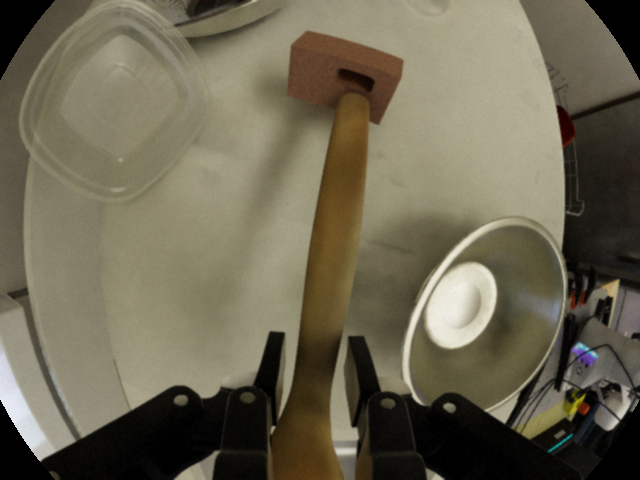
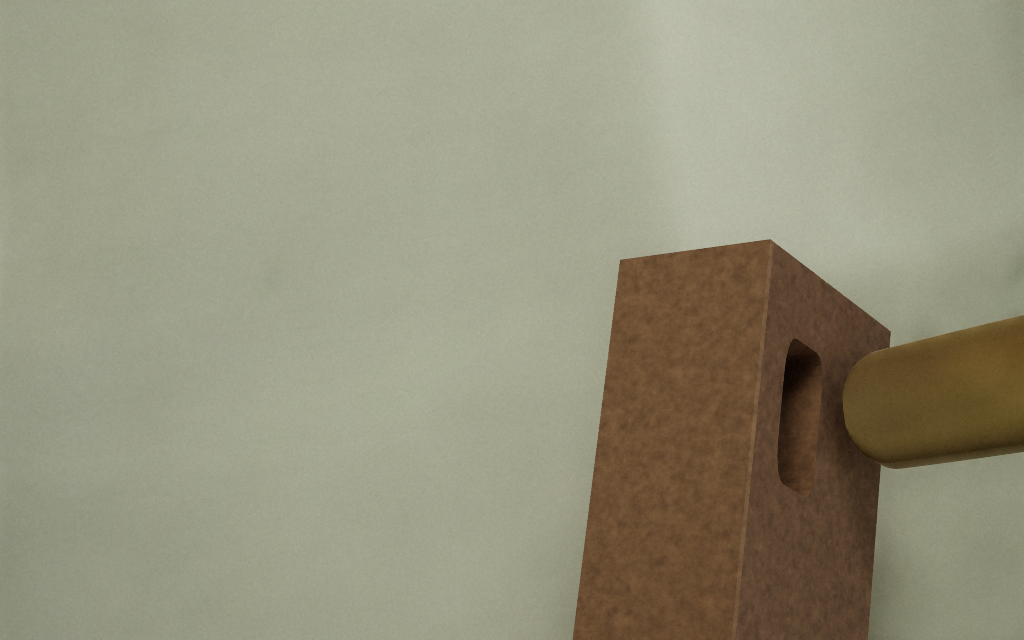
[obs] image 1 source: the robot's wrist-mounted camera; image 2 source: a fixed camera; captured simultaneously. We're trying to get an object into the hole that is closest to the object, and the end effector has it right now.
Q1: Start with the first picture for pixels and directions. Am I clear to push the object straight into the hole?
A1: No. Swing the object's back end 9° left and 4° toward the camera, pivoting on its leading end. Twist it 8° clockwise, as seen from its back end. Shift the object 4.6 mm left and 12.1 mm toward the camera. Then slide it straight in.
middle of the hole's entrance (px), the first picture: [354, 80]
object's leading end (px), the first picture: [354, 98]
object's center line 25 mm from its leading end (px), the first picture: [351, 122]
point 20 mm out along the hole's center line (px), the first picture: [348, 94]
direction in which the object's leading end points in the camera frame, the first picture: [0.16, -0.95, 0.27]
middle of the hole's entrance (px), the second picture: [800, 417]
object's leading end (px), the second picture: [852, 416]
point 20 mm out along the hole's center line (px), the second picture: [905, 409]
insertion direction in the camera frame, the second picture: [-0.80, 0.10, 0.59]
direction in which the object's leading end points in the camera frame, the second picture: [-0.86, 0.21, 0.47]
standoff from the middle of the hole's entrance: 3.6 mm
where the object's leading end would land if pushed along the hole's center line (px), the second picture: [834, 417]
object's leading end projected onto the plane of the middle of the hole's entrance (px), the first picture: [355, 95]
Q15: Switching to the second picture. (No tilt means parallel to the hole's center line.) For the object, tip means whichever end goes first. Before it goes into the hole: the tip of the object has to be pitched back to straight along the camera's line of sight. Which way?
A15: Away from the lens
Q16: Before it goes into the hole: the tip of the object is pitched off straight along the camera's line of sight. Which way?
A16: Toward the lens
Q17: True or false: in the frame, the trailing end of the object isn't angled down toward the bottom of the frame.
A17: True
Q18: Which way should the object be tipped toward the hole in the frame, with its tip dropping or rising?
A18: rising
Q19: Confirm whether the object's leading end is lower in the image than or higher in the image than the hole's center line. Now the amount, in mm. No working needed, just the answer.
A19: lower, 0.6 mm
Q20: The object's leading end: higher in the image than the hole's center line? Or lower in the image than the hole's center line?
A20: lower
